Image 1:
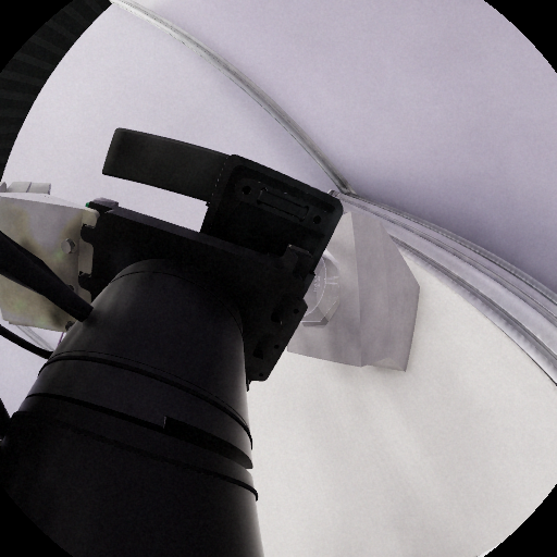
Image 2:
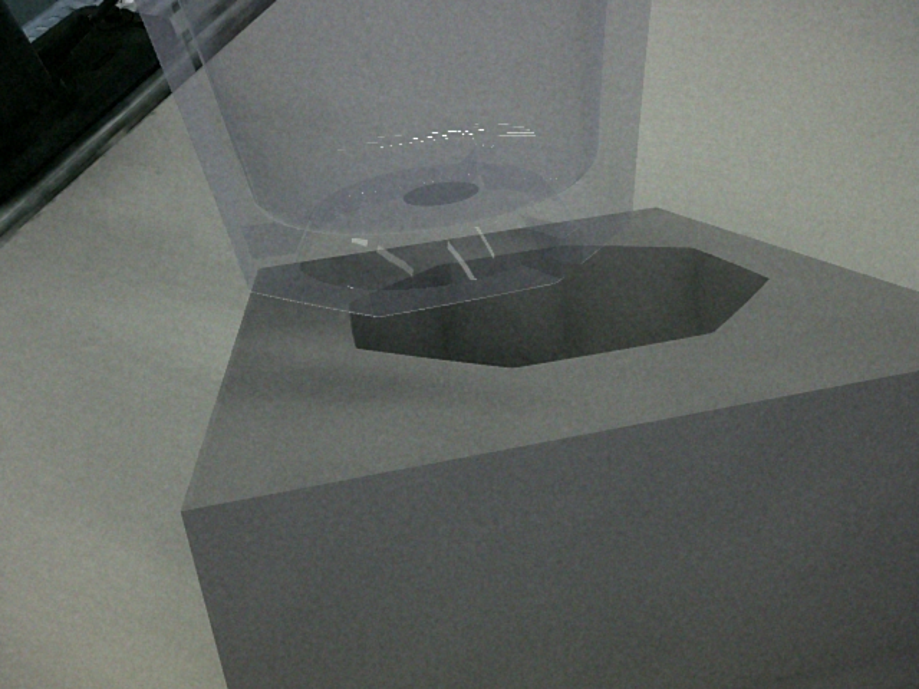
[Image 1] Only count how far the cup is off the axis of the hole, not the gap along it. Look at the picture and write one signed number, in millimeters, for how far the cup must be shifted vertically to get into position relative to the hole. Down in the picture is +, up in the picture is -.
+4.2 mm

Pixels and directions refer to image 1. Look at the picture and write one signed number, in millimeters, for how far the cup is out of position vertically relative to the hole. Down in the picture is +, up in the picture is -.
-4.2 mm

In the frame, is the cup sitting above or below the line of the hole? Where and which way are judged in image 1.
Above

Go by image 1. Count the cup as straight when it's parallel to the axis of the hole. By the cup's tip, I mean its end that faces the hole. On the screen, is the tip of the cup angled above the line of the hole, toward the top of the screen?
No

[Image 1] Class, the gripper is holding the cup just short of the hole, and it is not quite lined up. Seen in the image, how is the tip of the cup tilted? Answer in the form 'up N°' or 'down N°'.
down 9°

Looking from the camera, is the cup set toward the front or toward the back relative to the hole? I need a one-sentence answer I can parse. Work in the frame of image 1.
It is set toward the front.

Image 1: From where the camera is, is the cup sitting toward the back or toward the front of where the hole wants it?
front
